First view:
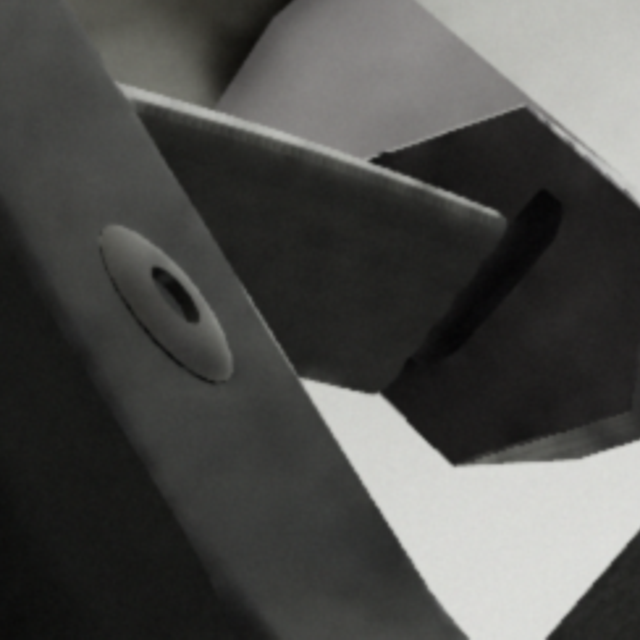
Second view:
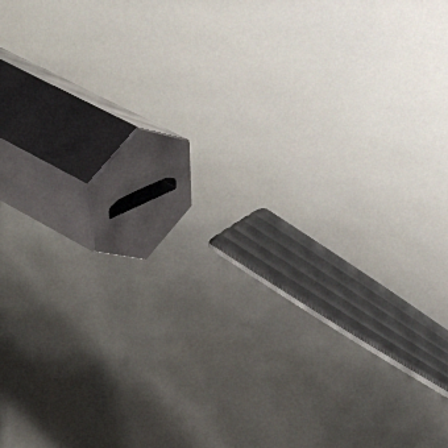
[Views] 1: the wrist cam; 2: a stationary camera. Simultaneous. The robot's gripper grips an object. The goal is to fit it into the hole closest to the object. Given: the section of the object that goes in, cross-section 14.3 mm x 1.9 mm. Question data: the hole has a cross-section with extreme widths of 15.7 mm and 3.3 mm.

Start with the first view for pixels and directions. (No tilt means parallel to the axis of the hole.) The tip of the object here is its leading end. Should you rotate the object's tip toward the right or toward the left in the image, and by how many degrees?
Toward the left, 11°
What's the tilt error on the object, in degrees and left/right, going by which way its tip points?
11° right
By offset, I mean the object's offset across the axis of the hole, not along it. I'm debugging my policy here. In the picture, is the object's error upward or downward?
Downward
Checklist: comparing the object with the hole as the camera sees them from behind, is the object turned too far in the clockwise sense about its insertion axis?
No
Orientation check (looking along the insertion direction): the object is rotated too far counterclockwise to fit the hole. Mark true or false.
True
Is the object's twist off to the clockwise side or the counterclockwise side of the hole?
counterclockwise
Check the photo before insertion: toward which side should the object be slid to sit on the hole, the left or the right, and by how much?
The left, 0.8 mm
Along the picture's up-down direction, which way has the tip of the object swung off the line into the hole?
Downward
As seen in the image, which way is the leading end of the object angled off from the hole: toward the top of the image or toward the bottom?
bottom
